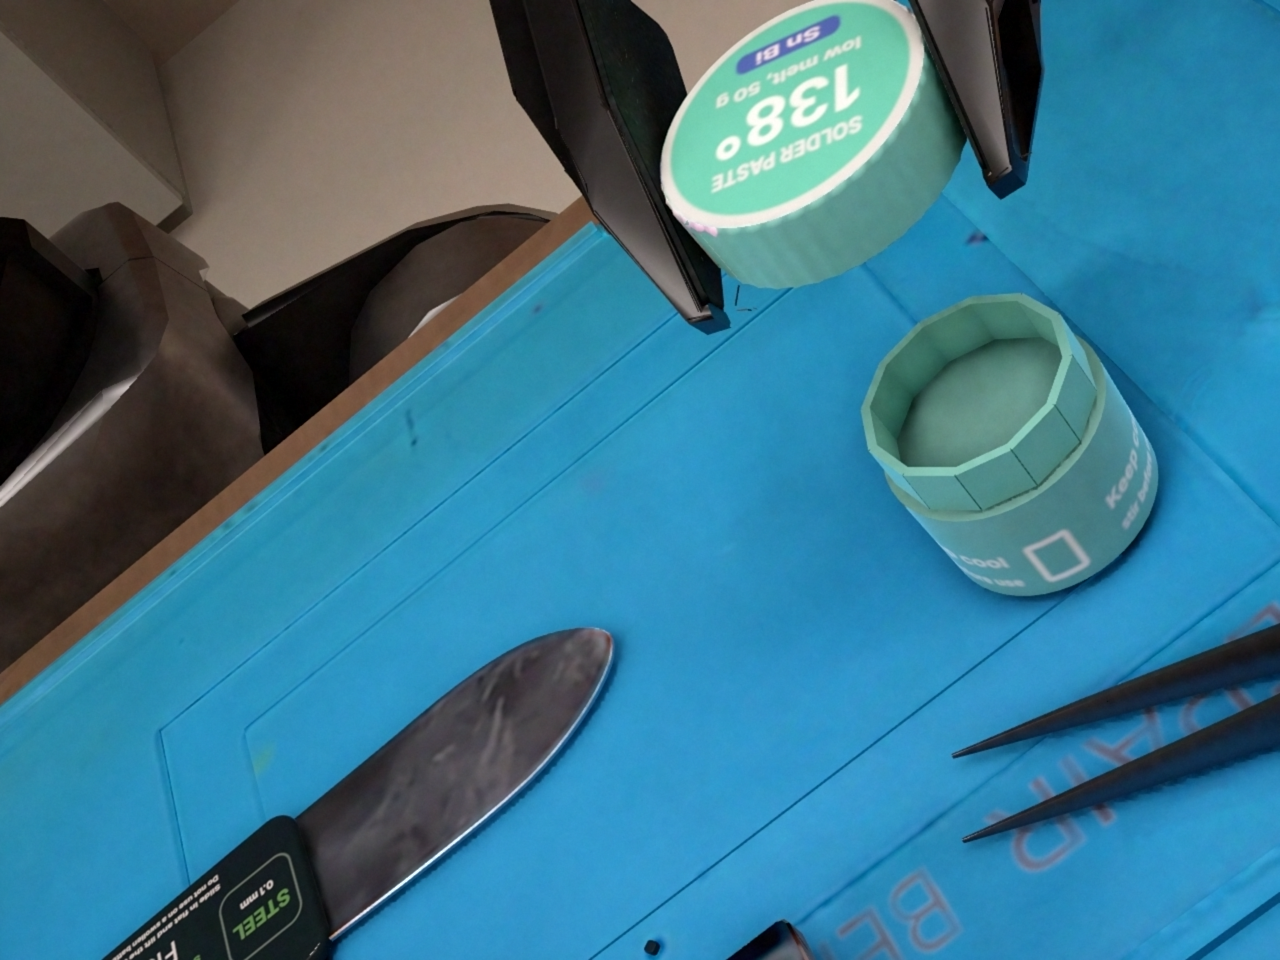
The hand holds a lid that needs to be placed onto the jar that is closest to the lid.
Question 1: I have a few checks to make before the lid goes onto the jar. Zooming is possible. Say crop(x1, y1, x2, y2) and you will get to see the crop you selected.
crop(660, 0, 1250, 590)
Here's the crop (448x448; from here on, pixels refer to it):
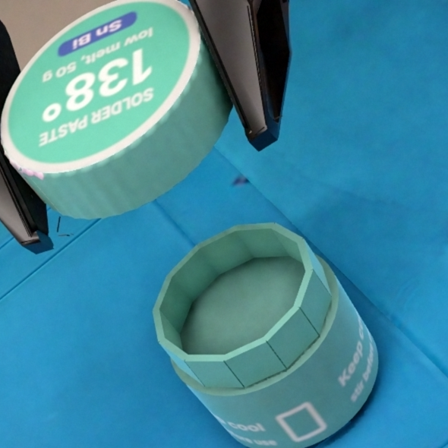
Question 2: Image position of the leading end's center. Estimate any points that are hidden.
(132, 129)
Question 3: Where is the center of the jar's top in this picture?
(230, 290)
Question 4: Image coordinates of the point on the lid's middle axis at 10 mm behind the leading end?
(102, 89)
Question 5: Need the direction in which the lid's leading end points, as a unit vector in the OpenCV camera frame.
[0.54, 0.53, 0.65]
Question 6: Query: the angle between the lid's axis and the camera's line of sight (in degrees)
53°
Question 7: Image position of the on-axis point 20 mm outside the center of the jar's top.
(180, 223)
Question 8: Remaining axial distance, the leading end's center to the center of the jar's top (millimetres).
42.1 mm
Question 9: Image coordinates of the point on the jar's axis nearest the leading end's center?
(119, 141)
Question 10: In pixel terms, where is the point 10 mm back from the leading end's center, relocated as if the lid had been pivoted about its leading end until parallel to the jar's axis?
(102, 88)
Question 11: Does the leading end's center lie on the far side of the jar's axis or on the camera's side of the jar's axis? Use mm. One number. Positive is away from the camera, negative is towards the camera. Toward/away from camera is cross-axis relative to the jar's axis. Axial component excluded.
+0.6
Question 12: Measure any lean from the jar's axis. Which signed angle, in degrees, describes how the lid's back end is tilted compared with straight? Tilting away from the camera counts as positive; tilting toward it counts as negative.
-2°
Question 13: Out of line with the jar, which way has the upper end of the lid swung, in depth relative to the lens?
Toward the lens
